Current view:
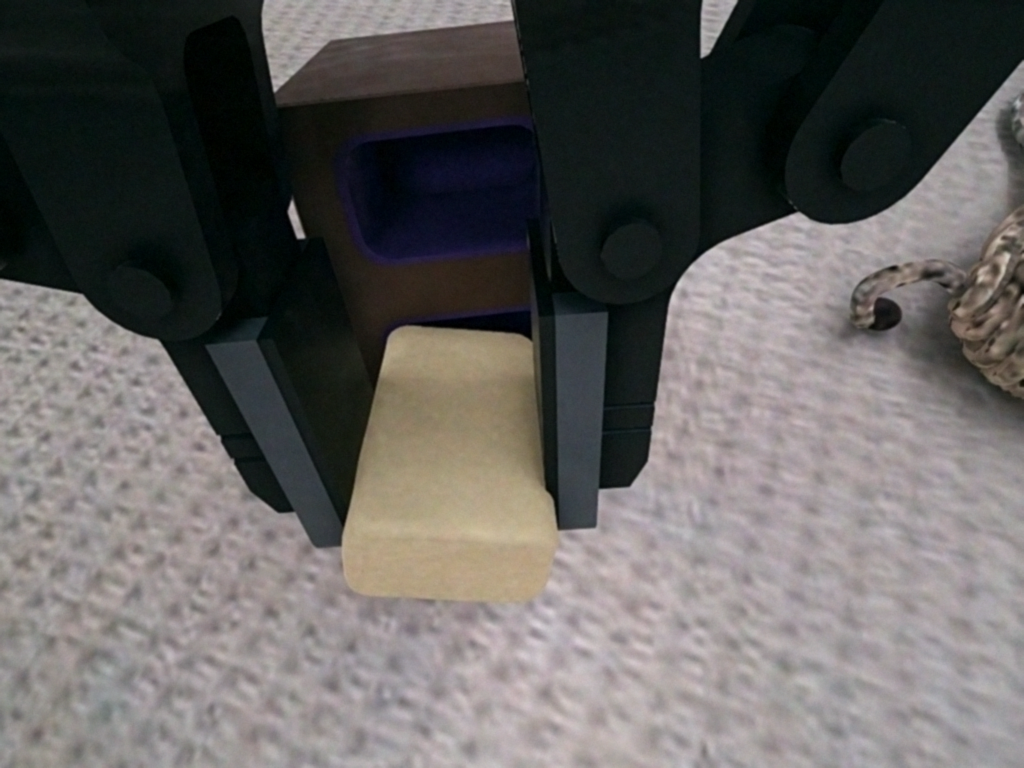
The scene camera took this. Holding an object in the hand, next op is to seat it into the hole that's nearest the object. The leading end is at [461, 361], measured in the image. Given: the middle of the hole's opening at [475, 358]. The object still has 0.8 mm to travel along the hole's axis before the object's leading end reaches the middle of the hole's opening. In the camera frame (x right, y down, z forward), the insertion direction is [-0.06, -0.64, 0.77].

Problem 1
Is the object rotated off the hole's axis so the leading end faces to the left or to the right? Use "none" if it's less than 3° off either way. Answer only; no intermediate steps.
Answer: none
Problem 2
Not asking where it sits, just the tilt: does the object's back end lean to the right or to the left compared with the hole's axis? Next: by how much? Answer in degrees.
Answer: left, 1°
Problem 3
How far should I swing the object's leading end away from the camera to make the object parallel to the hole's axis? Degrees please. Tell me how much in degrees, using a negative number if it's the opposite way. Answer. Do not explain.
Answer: -1
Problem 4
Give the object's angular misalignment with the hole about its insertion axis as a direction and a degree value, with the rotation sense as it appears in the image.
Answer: clockwise 12 deg
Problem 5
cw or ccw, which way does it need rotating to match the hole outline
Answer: ccw
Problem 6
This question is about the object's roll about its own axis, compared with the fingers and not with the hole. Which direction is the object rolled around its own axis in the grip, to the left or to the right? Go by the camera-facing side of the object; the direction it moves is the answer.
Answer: right
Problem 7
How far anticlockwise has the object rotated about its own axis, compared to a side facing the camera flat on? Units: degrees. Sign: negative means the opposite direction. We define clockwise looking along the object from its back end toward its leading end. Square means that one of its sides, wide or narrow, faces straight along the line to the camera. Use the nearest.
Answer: -1
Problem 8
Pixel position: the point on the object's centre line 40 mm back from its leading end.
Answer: [450, 559]
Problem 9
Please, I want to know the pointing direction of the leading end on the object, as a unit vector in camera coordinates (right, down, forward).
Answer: [-0.03, -0.63, 0.78]
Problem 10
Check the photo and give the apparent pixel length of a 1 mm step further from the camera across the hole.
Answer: 4.5
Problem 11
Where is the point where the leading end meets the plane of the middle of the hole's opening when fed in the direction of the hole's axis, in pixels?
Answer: [461, 358]
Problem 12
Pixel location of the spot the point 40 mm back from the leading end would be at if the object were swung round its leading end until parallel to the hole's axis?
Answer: [458, 561]
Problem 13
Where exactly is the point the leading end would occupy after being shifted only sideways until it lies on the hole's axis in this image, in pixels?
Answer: [475, 361]
